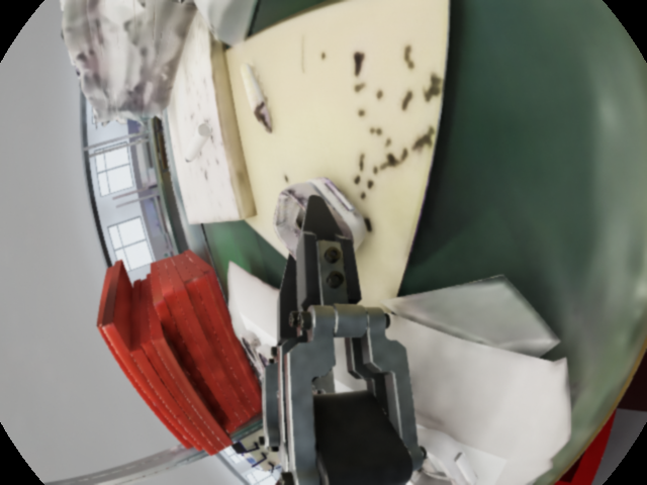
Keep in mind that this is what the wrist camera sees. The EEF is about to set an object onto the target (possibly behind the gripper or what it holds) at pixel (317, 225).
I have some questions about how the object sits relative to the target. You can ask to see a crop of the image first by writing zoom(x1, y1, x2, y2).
zoom(240, 130, 400, 290)
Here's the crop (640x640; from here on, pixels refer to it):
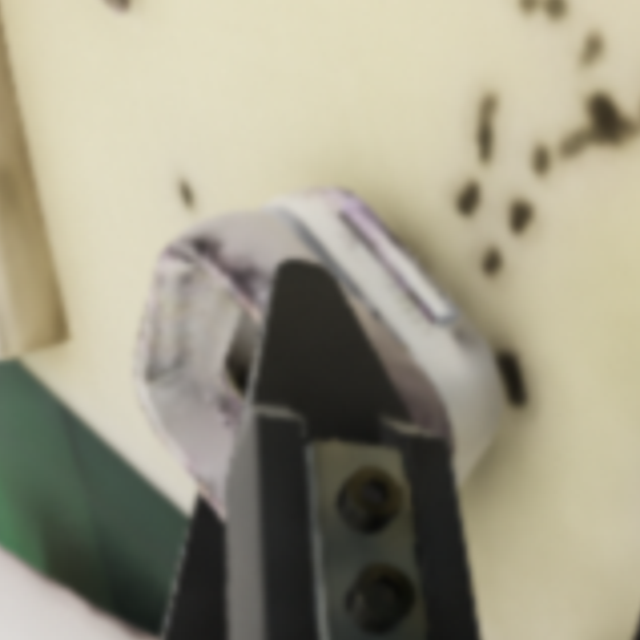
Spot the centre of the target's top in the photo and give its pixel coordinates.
(309, 380)
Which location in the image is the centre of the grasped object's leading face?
(304, 395)
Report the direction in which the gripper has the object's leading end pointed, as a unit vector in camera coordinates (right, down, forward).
[0.71, -0.41, 0.58]
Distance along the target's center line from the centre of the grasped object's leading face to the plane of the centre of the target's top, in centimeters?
0.48 cm
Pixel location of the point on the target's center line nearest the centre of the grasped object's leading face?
(283, 389)
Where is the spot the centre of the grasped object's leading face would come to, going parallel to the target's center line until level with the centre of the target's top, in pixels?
(330, 385)
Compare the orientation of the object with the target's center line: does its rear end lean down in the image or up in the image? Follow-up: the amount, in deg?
Down, 7 degrees
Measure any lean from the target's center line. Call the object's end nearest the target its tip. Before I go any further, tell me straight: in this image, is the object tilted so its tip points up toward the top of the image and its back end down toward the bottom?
Yes
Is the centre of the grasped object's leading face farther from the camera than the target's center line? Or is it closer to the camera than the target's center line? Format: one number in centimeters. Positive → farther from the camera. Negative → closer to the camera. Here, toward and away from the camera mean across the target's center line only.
-0.47
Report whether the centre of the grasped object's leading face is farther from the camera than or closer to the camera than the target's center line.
Closer
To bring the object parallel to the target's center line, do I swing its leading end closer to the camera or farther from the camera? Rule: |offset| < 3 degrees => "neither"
neither
